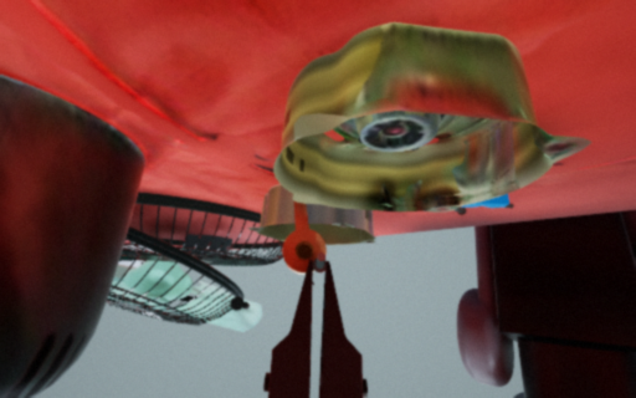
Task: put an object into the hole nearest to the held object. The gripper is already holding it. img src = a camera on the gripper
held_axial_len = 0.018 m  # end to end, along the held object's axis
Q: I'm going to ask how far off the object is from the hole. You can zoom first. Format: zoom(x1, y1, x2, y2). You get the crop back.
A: zoom(250, 190, 380, 320)
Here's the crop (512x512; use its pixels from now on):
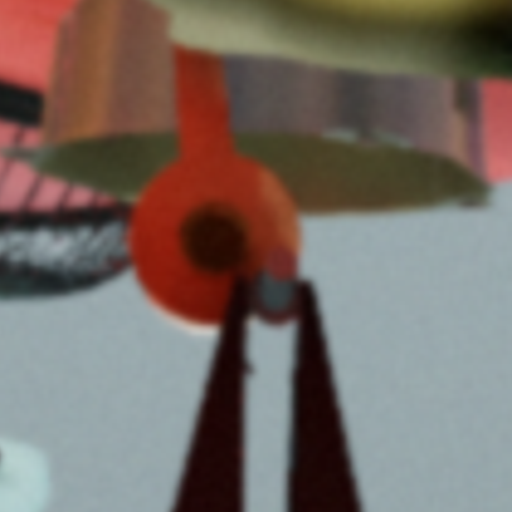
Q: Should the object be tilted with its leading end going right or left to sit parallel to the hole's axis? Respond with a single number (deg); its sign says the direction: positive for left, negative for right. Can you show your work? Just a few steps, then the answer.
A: Leading end at (275, 299)
10 mm back along its center line: (278, 280)
If it were straight, that would be at (281, 292)
The difference has a component of 3.2 px left
At about 9.77 px/mm, that's 3.2 / 9.77 = 0.3 mm
Its tail end leans asin(0.3 / 10) = 2° that way, so its leading end points right
Answer: 2
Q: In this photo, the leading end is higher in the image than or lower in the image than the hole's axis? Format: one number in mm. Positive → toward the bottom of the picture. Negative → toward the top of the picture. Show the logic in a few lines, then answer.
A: Leading end at (275, 299), hole at (215, 237)
Gap along the axis ≈ 0.7 mm
Pushed straight in, it lands at (274, 300)
Its miss has a component of 62.9 px toward the bottom of the picture
Scale that way ≈ 9.2 px/mm
Offset = 62.9 / 9.2 = 6.8 mm
Answer: 6.8
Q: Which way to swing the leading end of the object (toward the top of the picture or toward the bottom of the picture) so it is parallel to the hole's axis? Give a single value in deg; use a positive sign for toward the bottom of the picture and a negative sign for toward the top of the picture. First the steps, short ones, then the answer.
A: Leading end at (275, 299)
10 mm back along its center line: (278, 280)
If it were straight, that would be at (281, 292)
The difference has a component of 12.2 px toward the top of the picture
At about 10.08 px/mm, that's 12.2 / 10.08 = 1.2 mm
Its tail end leans asin(1.2 / 10) = 7° that way, so its leading end points toward the bottom of the picture
Answer: -7
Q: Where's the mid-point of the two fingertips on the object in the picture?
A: (277, 264)
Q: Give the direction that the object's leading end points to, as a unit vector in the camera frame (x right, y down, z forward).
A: [-0.03, 0.40, 0.92]
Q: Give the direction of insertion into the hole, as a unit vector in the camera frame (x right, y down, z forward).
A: [-0.06, 0.29, 0.96]
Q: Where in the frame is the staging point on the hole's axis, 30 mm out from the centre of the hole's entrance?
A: (222, 194)
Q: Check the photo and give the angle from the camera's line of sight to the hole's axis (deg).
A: 7°
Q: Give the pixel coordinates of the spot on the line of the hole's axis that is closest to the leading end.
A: (215, 236)
